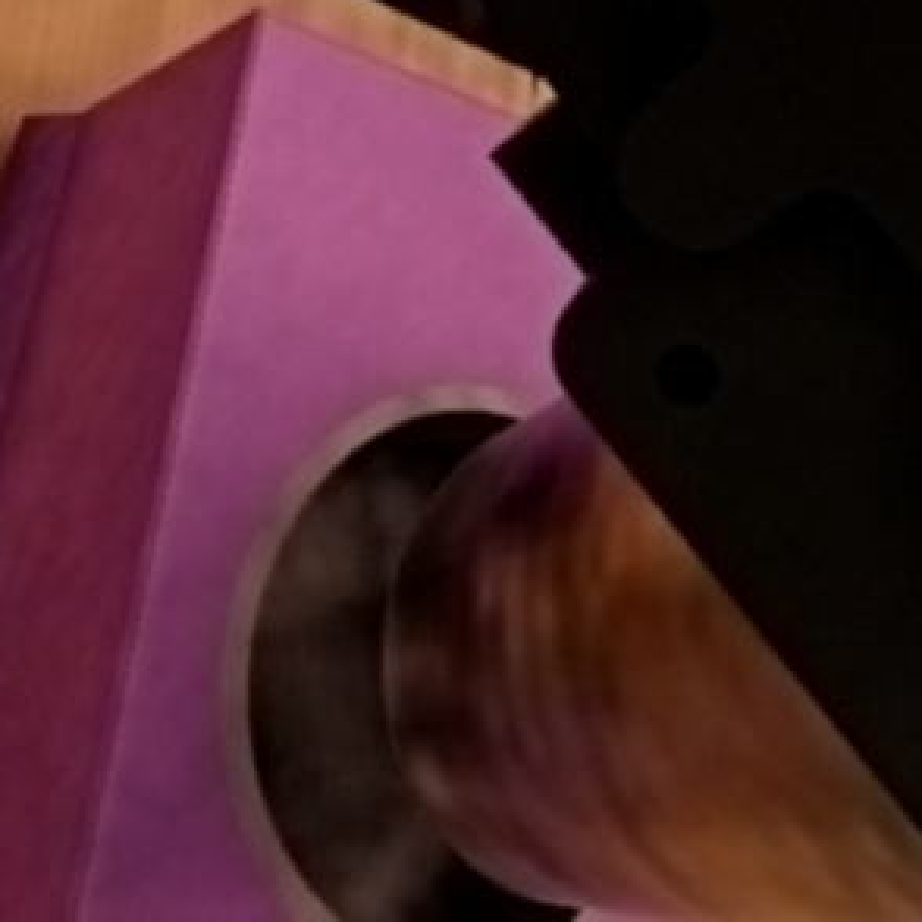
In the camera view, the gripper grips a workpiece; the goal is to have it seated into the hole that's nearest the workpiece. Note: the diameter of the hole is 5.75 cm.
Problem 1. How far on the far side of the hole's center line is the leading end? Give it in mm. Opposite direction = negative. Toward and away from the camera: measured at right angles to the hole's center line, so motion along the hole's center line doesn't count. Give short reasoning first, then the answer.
Leading end at (571,649), hole at (481,669)
Gap along the axis ≈ 6.3 mm
Pushed straight in, it lands at (535,657)
Its miss has a component of 55.5 px away from the camera
Scale that way ≈ 7.17 px/mm
Offset = 55.5 / 7.17 = 7.7 mm
=> 7.7
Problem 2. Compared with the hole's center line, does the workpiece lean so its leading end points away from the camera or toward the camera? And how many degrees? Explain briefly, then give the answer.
If it were straight, the workpiece would be seen about 40° from end-on
It's seen about 37° from end-on
Its back end leans 40 - 37 = 3° toward the camera, so its leading end points away from the camera
=> 3° away
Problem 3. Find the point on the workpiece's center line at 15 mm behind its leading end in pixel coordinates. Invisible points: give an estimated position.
(655,631)
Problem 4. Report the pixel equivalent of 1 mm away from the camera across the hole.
7.4
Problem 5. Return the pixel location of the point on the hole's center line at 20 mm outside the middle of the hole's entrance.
(599,644)
